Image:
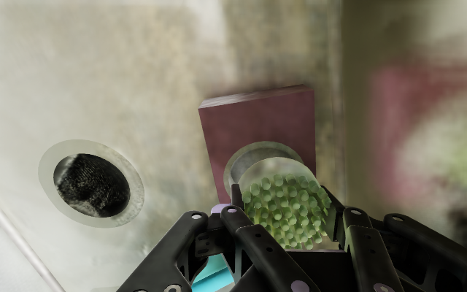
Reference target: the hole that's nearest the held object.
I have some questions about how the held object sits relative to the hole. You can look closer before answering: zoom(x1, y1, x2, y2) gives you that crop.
zoom(210, 120, 360, 270)
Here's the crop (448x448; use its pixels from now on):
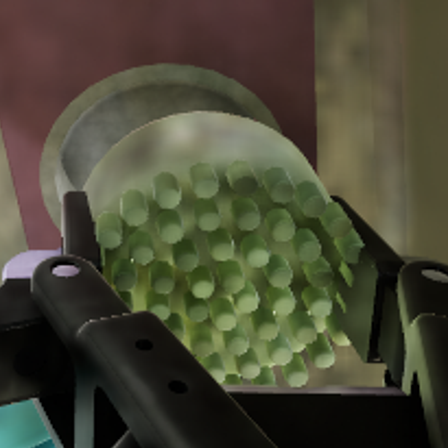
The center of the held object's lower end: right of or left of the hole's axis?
Right
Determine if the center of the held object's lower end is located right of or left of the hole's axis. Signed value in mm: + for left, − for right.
-6.6
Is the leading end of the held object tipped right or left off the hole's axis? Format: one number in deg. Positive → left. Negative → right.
1
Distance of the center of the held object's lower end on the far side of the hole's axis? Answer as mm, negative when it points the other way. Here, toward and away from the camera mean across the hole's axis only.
-3.1
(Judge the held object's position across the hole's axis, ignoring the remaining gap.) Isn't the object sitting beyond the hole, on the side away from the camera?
No
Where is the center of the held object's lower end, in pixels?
[194, 209]
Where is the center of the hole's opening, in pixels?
[162, 177]
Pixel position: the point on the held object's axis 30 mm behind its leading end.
[217, 289]
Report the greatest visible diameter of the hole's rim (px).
216 px
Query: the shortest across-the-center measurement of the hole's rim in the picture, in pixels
183 px
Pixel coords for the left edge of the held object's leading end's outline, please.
[84, 231]
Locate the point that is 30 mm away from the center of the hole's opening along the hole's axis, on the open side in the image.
[175, 240]
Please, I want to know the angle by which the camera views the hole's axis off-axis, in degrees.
32 degrees
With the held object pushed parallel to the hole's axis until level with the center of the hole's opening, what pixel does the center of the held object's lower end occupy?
[183, 164]
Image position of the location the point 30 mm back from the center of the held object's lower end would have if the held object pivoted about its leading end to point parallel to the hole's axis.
[214, 288]
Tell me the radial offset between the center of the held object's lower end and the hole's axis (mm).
7.3 mm
